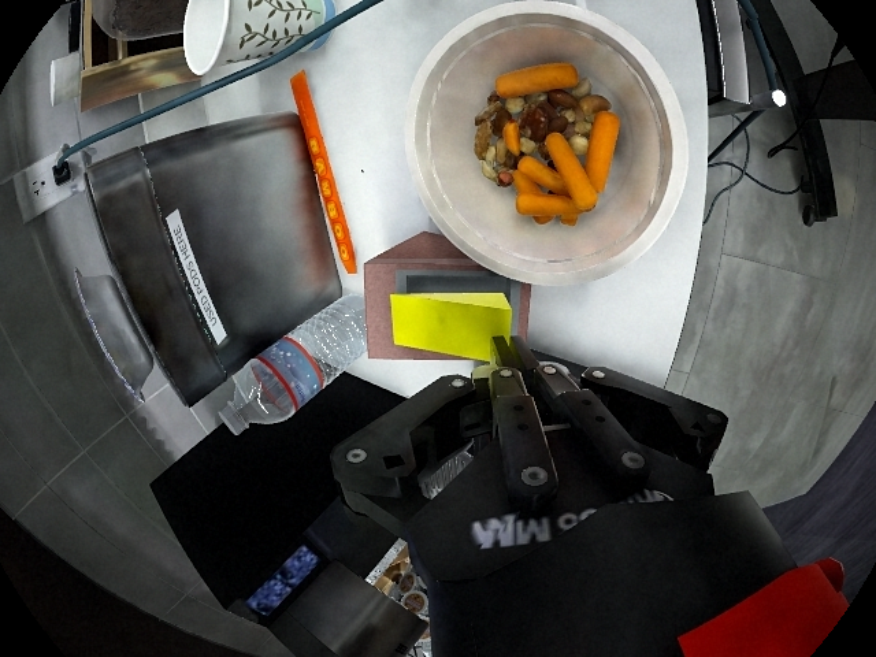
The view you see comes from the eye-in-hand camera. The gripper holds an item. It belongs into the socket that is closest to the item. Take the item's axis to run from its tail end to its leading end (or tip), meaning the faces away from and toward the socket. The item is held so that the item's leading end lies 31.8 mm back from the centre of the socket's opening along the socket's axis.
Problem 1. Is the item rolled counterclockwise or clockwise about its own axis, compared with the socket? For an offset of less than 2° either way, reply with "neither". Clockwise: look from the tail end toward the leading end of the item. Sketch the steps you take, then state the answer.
Across its leading end, its midline runs from [392, 319] to [501, 318]
Matched to the socket, that would run from [392, 318] to [501, 319]
So it's rolled about 1° counterclockwise
Final answer: neither
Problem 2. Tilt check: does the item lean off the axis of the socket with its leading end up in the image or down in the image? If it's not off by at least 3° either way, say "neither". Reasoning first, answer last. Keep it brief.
Leading end at [447, 318]
20 mm back along its center line: [448, 333]
If it were straight, that would be at [448, 330]
The difference has a component of 3.4 px down in the image
At about 1.91 px/mm, that's 3.4 / 1.91 = 1.8 mm
Its tail end leans asin(1.8 / 20) = 5° that way, so its leading end points up in the image
Final answer: Up
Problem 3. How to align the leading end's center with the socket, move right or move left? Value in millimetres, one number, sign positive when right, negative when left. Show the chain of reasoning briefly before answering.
Leading end at [447, 318], socket at [458, 303]
Gap along the axis ≈ 31.8 mm
Pushed straight in, it lands at [445, 304]
Its miss has a component of 12.9 px left
Scale that way ≈ 1.56 px/mm
Offset = 12.9 / 1.56 = 8.3 mm
Final answer: 8.3
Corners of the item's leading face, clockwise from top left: [390, 293], [503, 292], [500, 342], [393, 343]
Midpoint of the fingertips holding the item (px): [504, 354]
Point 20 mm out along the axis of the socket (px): [460, 312]
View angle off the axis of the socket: 15°
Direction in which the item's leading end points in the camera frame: [0.00, -0.40, 0.92]
